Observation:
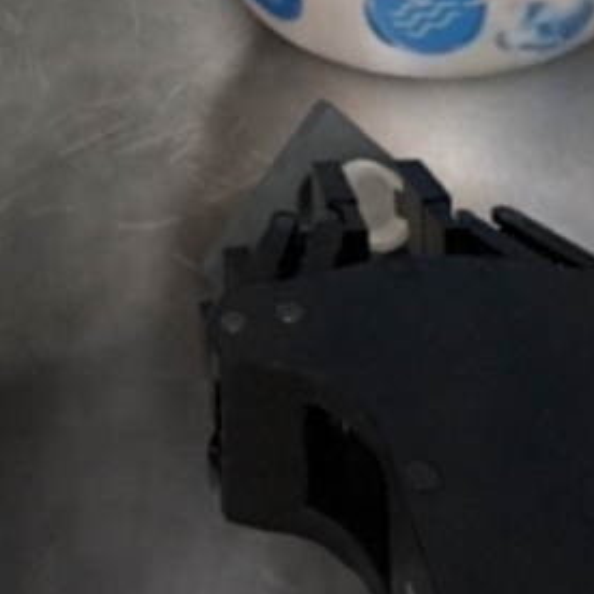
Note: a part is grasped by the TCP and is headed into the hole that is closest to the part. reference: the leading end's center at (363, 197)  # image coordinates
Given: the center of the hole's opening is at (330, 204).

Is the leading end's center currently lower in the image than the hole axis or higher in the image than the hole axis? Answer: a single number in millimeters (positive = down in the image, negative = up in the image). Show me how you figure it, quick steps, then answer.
Leading end at (363, 197), hole at (330, 204)
Gap along the axis ≈ 14.2 mm
Pushed straight in, it lands at (351, 187)
Its miss has a component of 16.5 px up in the image
Scale that way ≈ 3.9 px/mm
Offset = 16.5 / 3.9 = 4.2 mm
Answer: -4.2
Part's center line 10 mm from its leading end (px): (373, 205)
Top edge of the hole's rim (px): (327, 166)
